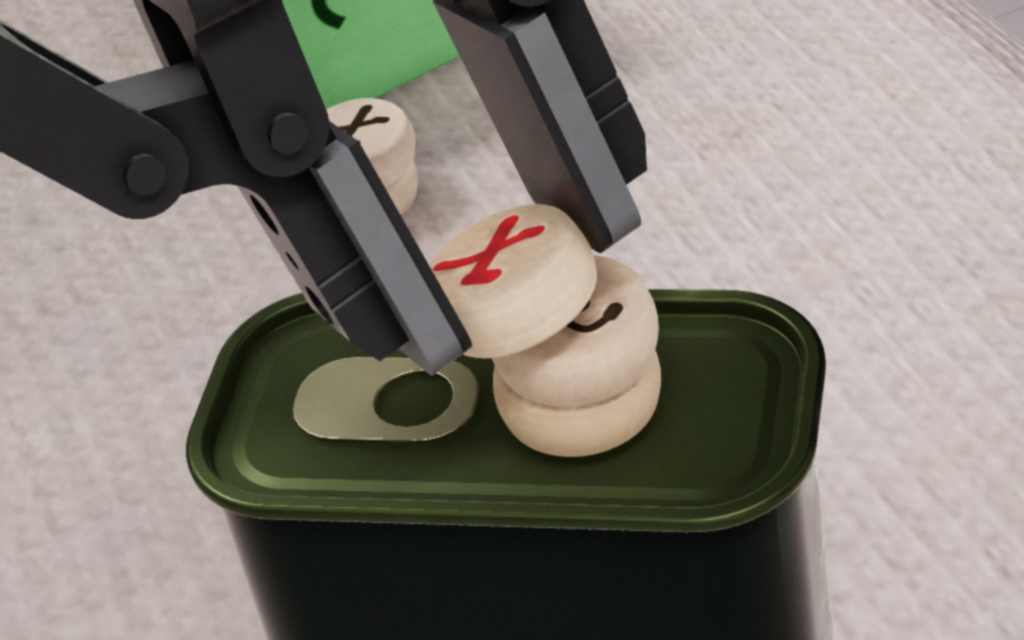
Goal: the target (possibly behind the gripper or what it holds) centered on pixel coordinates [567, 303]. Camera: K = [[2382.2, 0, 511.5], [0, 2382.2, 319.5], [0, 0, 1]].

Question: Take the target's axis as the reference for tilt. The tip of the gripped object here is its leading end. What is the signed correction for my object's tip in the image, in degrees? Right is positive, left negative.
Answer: -14.8°

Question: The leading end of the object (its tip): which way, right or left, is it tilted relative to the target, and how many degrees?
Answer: Right, 14.8°

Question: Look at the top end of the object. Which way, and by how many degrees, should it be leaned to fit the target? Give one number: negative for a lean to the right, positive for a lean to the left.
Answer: -14.8°

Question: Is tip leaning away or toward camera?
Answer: toward

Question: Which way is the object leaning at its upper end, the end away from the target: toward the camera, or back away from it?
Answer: Back away from it

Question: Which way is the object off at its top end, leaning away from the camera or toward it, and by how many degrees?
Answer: Away from the camera, 9.8°

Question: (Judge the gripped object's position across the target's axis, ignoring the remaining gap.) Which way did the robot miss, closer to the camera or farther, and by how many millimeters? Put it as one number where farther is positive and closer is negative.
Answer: -2.9 mm

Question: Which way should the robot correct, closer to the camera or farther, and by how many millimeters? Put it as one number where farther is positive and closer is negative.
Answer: +2.9 mm

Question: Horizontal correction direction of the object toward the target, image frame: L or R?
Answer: R

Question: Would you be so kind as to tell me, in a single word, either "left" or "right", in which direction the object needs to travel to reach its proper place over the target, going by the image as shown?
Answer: right

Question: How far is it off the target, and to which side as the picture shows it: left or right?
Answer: 6.2 mm to the left
